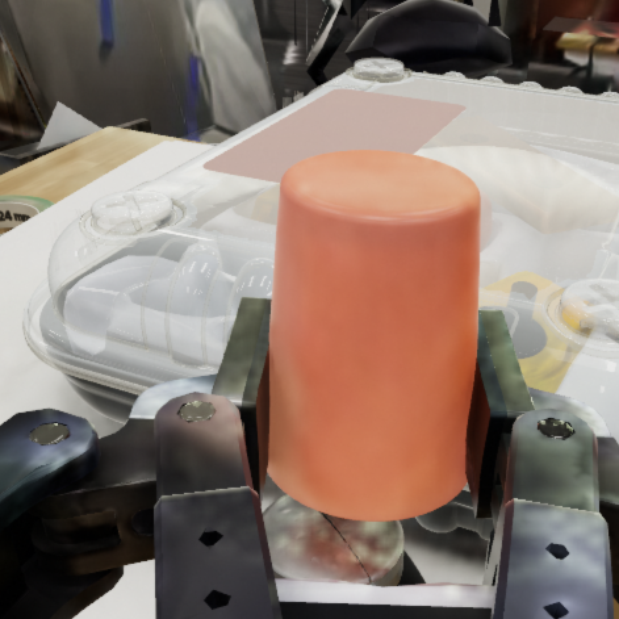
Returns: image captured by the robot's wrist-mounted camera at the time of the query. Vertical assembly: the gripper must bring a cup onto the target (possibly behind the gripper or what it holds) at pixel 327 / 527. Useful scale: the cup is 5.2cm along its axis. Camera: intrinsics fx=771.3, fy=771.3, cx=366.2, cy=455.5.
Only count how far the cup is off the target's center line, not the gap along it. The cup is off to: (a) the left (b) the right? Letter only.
b
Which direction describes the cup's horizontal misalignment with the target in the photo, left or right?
Right
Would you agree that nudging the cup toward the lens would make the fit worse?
No
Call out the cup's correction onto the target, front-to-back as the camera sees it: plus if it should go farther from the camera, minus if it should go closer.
-5.0 mm
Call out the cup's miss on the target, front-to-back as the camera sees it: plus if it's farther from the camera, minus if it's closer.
+5.0 mm
